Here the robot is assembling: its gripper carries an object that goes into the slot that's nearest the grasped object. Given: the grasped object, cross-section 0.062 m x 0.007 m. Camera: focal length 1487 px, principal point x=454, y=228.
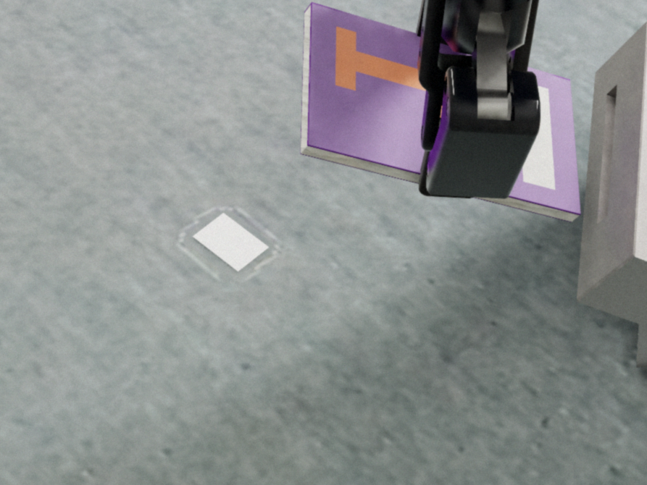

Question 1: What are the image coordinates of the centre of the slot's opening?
x=607, y=152

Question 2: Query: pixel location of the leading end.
x=571, y=149

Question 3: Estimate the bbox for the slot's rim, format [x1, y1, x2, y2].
[597, 84, 617, 223]

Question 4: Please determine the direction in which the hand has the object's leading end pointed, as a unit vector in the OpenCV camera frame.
[0.88, 0.21, 0.43]

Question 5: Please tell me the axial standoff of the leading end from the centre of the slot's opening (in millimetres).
13.5 mm

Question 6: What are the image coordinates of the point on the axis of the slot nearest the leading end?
x=577, y=140

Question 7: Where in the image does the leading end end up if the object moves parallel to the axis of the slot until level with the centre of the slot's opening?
x=600, y=161

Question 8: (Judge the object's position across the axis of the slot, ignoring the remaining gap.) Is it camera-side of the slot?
No.

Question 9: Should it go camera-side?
Yes.

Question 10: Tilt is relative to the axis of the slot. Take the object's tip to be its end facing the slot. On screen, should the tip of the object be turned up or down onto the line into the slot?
down

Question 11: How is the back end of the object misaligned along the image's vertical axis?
Tilted down

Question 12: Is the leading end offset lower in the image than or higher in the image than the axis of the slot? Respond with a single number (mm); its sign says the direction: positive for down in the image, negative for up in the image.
+4.1

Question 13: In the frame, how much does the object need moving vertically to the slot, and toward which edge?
4.1 mm, toward the top edge

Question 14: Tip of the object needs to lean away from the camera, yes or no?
No

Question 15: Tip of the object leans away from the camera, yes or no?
Yes

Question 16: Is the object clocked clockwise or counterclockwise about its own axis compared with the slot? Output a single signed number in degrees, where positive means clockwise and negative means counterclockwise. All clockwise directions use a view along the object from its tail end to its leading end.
-1
